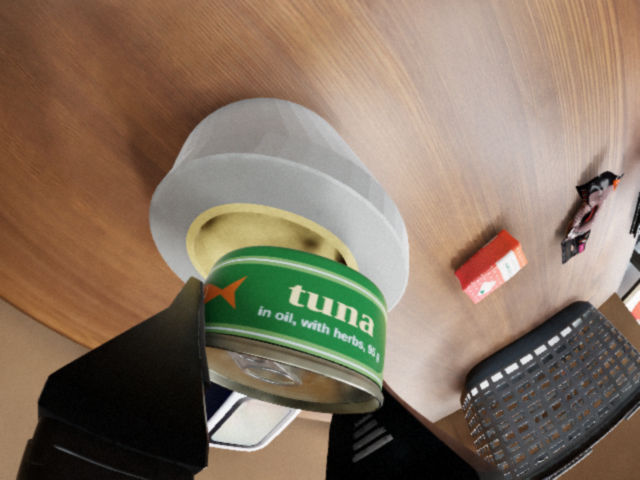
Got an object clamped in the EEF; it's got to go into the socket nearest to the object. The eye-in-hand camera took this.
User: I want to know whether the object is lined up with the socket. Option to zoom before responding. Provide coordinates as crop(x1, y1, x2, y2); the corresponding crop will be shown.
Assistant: crop(130, 50, 520, 440)
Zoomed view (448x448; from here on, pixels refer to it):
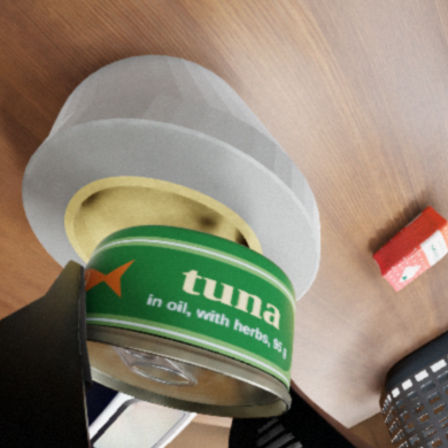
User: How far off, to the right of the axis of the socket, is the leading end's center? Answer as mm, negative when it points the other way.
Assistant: 15
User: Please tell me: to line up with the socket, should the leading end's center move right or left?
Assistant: left
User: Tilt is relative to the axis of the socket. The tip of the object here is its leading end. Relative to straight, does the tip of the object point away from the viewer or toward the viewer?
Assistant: toward
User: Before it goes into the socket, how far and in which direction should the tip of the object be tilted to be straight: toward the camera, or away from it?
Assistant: 2° away from the camera
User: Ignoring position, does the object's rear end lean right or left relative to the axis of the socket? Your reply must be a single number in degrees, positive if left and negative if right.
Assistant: 0
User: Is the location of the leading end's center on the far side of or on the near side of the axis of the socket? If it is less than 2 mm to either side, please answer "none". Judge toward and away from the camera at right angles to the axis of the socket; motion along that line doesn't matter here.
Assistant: near side
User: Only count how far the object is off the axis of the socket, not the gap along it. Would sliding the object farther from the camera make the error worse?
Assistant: No
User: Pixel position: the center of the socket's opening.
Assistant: (159, 255)
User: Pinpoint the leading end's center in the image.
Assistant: (191, 289)
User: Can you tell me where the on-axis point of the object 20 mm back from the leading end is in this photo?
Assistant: (177, 342)
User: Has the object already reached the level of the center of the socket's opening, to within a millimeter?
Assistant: no
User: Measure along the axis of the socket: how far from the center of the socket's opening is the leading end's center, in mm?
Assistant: 19 mm
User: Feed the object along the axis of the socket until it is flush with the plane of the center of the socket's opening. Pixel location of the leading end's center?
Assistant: (202, 245)
